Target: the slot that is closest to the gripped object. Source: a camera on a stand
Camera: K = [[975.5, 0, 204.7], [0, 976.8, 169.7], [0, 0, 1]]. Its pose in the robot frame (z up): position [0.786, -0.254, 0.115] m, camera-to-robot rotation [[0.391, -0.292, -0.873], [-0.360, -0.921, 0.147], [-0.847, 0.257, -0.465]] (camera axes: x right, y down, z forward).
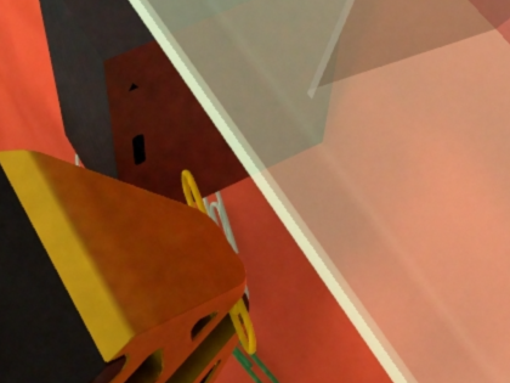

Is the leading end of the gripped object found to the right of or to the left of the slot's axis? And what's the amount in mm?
Right, 4 mm
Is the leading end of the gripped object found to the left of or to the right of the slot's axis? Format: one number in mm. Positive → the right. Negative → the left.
+4
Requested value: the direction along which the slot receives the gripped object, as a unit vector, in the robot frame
[-0.41, 0.91, 0.00]
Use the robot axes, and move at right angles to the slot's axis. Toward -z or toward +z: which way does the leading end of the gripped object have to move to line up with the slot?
+z
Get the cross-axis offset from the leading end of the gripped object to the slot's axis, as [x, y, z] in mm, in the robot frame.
[-1.1, -0.5, 4.3]
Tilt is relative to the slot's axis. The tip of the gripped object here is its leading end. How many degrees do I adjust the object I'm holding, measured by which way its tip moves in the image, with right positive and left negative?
-10°
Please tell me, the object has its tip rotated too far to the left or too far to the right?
Too far to the right.
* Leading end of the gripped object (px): (183, 173)
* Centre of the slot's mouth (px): (139, 149)
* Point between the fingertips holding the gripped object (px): (227, 262)
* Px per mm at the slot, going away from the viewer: 3.0
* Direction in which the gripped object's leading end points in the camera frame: [-0.33, -0.79, 0.52]
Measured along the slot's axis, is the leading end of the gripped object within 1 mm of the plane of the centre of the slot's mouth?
No
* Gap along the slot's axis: 8 mm
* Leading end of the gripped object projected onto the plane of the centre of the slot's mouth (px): (161, 139)
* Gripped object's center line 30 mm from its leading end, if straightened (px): (272, 309)
